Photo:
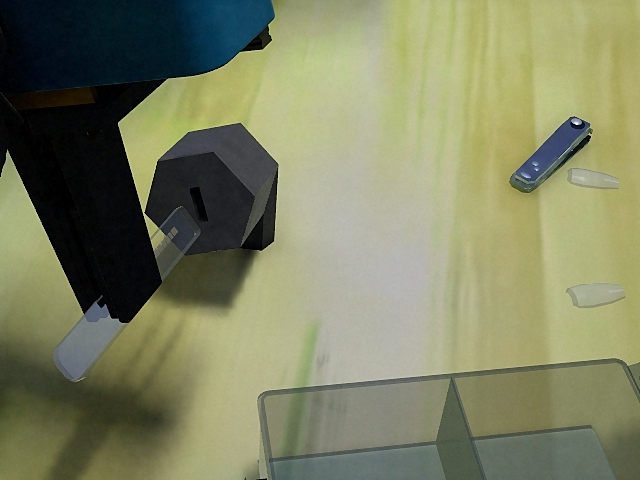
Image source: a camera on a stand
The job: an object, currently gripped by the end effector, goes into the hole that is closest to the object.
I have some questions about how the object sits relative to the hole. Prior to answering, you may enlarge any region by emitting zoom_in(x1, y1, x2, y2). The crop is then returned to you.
zoom_in(130, 160, 260, 290)
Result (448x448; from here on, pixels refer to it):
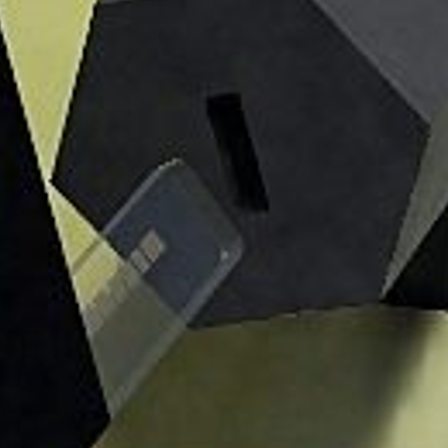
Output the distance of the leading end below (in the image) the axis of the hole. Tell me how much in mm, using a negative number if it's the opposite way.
3
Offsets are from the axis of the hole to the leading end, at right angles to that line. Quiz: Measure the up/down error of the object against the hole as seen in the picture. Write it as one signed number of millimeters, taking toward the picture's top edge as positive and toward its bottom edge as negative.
-3 mm
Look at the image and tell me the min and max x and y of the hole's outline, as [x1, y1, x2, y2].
[203, 91, 270, 215]
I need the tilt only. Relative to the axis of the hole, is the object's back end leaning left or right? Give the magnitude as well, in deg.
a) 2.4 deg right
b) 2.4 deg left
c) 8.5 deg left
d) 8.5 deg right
c
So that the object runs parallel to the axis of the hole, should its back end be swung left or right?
Right
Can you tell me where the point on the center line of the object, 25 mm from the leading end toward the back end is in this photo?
(99, 331)
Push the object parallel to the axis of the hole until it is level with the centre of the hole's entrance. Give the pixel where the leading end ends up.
(228, 176)
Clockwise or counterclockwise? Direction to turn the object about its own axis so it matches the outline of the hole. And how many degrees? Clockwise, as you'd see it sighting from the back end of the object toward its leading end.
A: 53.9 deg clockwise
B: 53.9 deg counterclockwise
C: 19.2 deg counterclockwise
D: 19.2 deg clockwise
D
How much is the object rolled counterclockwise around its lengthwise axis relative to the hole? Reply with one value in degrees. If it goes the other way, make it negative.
19.2
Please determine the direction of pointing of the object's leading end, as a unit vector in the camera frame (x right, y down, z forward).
[0.33, -0.52, 0.79]
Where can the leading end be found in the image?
(205, 204)
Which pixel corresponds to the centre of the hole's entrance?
(237, 154)
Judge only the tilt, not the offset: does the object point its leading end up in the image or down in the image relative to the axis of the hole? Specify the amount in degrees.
Up, 11.1 deg
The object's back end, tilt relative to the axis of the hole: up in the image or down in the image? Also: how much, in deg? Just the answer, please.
Down, 11.1 deg
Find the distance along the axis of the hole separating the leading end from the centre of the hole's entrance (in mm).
8 mm
